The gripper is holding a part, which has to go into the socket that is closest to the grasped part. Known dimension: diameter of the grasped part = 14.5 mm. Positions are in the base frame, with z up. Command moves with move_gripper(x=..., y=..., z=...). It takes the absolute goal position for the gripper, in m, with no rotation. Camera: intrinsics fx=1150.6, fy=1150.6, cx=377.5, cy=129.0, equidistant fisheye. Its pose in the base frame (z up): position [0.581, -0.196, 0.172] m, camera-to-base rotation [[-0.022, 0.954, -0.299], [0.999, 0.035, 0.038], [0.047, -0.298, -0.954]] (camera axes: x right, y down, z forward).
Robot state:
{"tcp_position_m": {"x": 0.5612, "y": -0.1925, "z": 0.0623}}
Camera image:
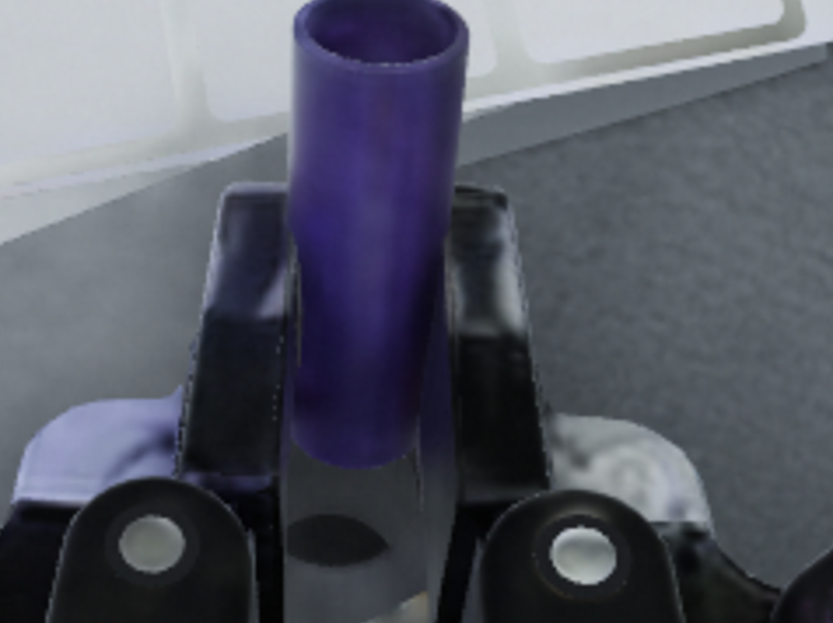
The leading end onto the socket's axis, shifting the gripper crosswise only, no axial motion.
move_gripper(x=0.5674, y=-0.1946, z=0.0651)
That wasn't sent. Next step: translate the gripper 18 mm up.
move_gripper(x=0.5612, y=-0.1925, z=0.0803)
